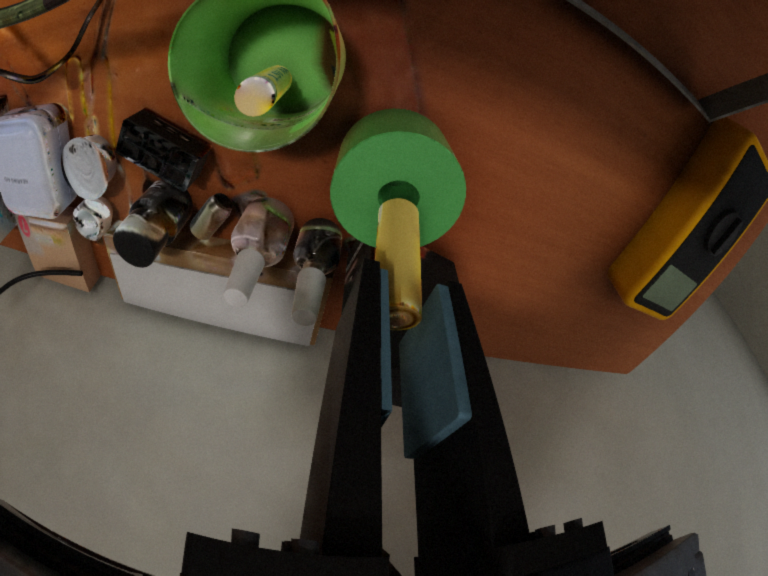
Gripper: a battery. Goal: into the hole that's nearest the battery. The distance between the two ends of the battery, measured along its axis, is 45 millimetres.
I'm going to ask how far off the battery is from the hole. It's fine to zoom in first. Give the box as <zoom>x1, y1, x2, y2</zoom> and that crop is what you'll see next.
<zoom>280, 130, 500, 350</zoom>
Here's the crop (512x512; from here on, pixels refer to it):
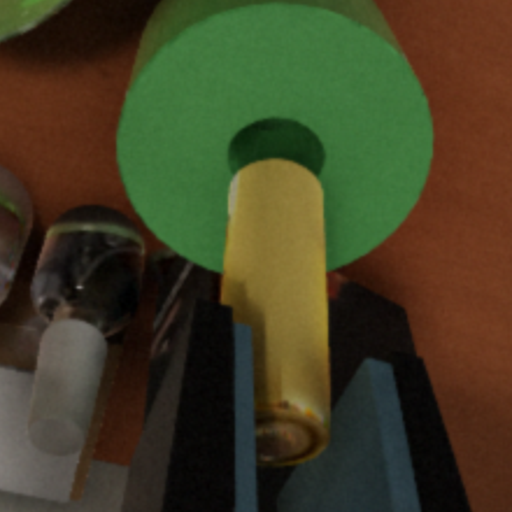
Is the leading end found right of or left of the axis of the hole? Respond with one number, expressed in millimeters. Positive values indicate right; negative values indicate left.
-0.6
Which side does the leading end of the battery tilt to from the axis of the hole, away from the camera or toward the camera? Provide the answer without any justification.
toward
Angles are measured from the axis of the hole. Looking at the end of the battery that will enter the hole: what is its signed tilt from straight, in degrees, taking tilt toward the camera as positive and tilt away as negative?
9°
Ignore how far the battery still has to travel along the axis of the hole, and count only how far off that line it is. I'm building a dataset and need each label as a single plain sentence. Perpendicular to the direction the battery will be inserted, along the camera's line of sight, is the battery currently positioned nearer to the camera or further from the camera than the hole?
It is positioned nearer to the camera.
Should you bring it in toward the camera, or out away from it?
Out away from it
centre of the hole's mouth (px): (276, 156)
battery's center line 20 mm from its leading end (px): (273, 284)
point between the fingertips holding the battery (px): (267, 420)
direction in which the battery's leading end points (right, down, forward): [0.05, -0.81, 0.59]
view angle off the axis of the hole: 29 deg
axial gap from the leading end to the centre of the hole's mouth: 17.6 mm
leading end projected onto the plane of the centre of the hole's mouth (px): (270, 137)
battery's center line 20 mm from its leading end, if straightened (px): (283, 266)
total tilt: 10 deg
